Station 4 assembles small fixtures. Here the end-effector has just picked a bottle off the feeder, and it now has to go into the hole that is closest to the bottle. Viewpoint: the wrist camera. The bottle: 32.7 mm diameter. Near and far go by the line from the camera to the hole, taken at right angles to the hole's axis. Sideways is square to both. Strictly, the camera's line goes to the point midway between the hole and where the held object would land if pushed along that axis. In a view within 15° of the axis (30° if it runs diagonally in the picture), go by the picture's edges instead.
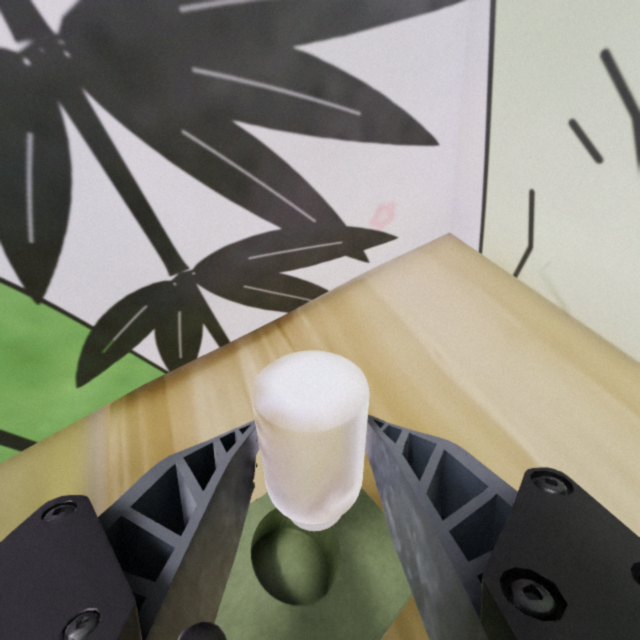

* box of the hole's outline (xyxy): [251, 504, 340, 605]

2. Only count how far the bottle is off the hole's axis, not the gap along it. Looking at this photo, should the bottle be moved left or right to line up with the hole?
It should be moved right.

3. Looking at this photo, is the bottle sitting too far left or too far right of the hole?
It's sitting too far left.

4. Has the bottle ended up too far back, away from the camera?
Yes

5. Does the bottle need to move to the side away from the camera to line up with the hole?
No
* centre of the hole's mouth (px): (296, 548)
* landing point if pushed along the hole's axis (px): (296, 544)
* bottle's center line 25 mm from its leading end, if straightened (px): (333, 454)
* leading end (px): (315, 499)
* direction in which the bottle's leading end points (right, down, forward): [0.02, 0.85, 0.52]

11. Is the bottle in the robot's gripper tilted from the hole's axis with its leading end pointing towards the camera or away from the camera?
away

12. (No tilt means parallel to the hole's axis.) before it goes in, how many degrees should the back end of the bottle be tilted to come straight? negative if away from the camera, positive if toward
-7.1°

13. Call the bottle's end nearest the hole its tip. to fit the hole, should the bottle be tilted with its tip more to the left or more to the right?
left

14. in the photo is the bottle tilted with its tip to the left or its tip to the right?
right
